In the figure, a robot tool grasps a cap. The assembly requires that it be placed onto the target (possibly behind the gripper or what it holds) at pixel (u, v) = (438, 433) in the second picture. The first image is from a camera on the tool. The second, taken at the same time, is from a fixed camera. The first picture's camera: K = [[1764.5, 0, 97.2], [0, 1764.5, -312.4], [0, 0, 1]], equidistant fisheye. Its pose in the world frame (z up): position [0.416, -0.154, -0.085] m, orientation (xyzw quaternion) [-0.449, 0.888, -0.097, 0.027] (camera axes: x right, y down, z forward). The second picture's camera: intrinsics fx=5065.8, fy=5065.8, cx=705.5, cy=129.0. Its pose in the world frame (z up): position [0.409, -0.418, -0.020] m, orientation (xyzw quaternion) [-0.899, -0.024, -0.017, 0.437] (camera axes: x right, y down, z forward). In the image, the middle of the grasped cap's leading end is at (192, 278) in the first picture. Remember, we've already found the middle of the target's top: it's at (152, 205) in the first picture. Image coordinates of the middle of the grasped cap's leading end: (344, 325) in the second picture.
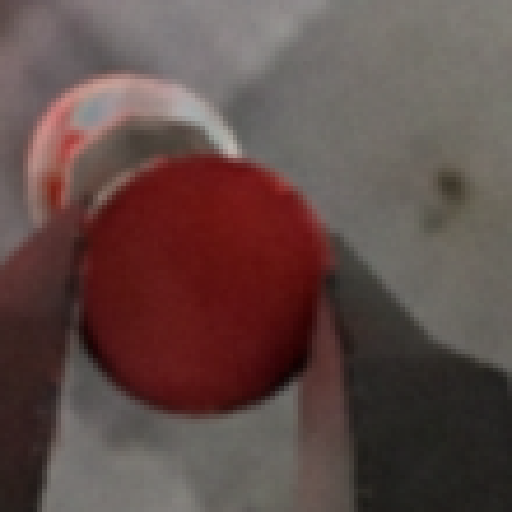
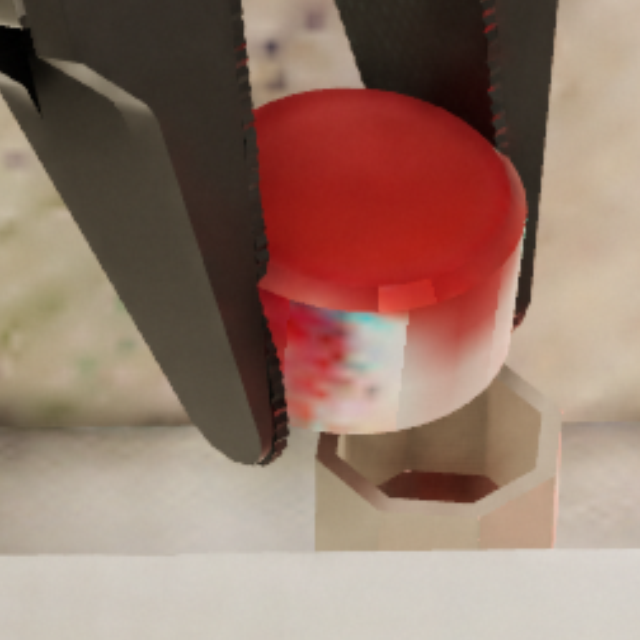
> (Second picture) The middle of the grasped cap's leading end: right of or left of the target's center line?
left
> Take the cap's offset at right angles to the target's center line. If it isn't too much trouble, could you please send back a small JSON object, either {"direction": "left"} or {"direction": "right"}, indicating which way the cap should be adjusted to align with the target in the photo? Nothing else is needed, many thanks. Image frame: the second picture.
{"direction": "right"}
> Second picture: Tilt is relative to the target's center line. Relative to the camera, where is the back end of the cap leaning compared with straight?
Toward the camera
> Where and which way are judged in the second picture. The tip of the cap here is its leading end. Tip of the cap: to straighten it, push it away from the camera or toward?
Toward
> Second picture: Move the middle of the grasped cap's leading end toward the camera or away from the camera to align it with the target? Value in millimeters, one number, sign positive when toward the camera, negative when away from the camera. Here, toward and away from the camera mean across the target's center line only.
1.6
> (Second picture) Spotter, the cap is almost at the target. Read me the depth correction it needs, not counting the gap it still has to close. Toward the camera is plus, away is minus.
+1.6 mm
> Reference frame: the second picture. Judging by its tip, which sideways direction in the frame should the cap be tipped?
Right
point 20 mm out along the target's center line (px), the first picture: (169, 226)
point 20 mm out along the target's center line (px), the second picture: (444, 210)
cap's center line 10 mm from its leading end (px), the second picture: (354, 216)
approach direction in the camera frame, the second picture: [-0.05, 0.78, 0.62]
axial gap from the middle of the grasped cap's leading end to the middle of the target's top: 8.4 mm
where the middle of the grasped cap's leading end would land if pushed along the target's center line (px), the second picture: (343, 416)
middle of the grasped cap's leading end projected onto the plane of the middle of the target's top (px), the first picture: (184, 266)
